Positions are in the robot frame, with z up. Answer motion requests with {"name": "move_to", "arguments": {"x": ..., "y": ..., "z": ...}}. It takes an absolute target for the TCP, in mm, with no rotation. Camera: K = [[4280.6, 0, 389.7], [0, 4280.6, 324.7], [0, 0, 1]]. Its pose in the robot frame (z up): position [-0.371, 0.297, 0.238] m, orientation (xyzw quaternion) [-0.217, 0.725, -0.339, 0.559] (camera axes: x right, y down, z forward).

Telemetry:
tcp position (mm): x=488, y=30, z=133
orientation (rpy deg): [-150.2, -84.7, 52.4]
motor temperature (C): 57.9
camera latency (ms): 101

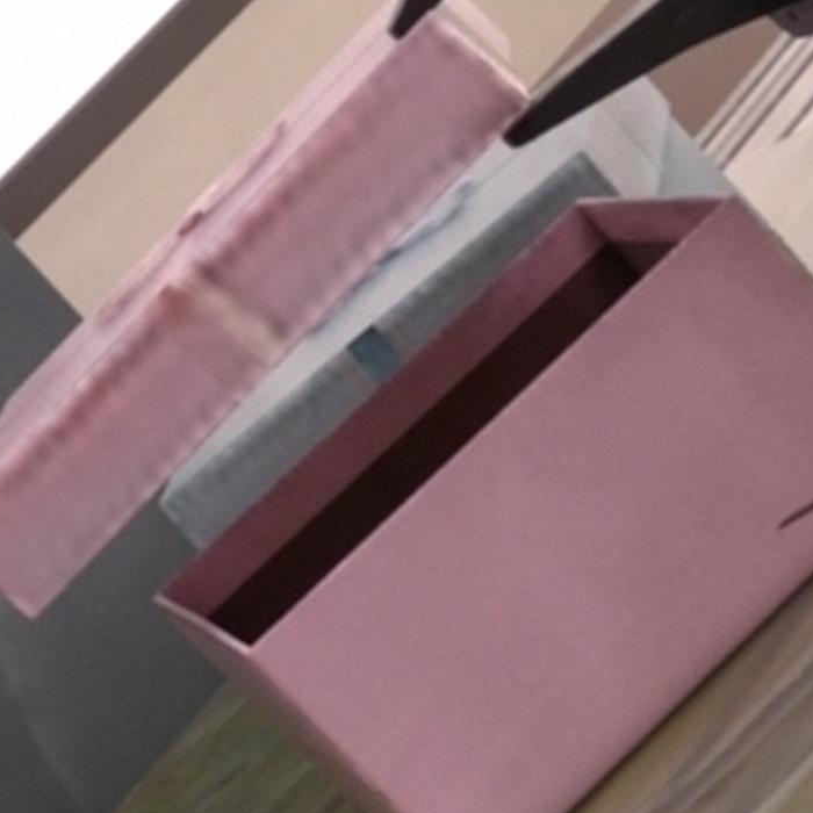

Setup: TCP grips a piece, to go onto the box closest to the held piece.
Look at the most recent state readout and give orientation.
[-150.2, -84.7, 52.4]
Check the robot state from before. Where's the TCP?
x=488, y=30, z=133
